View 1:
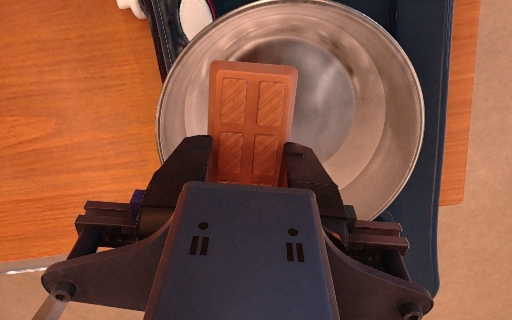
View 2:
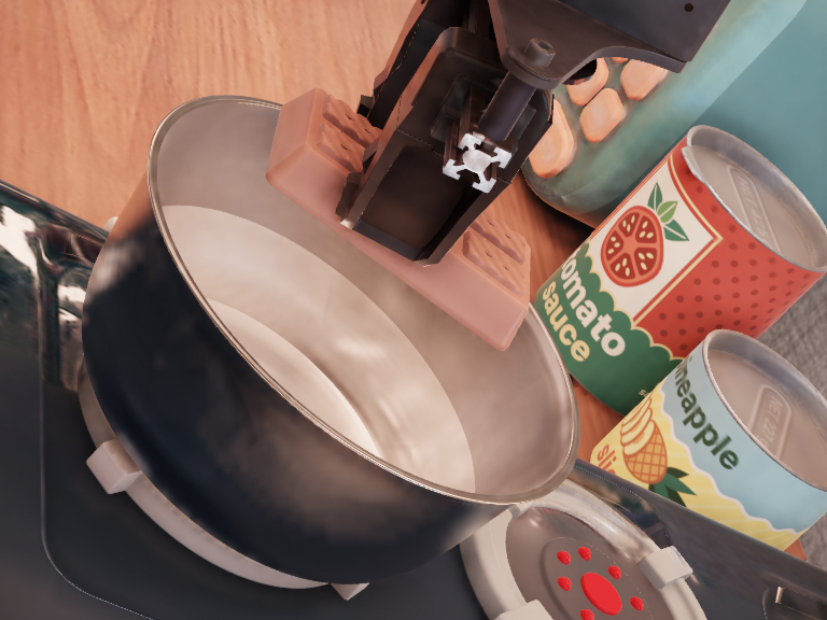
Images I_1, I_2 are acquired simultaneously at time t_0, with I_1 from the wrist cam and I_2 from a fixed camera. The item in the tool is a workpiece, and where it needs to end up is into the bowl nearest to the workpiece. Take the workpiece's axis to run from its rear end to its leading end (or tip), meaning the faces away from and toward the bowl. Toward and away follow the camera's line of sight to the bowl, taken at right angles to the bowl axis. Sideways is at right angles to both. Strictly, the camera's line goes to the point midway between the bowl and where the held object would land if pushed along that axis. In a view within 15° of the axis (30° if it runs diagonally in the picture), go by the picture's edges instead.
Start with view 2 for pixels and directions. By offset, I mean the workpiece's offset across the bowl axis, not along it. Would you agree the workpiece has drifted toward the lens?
No

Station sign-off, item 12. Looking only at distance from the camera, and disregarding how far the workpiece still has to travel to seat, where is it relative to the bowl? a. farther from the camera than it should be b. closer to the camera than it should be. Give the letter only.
a

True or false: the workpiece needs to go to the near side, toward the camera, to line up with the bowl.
True

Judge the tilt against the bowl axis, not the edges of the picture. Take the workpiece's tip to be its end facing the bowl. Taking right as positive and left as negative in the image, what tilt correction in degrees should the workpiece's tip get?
2.5°

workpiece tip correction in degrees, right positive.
2.5

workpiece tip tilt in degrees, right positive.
-2.5
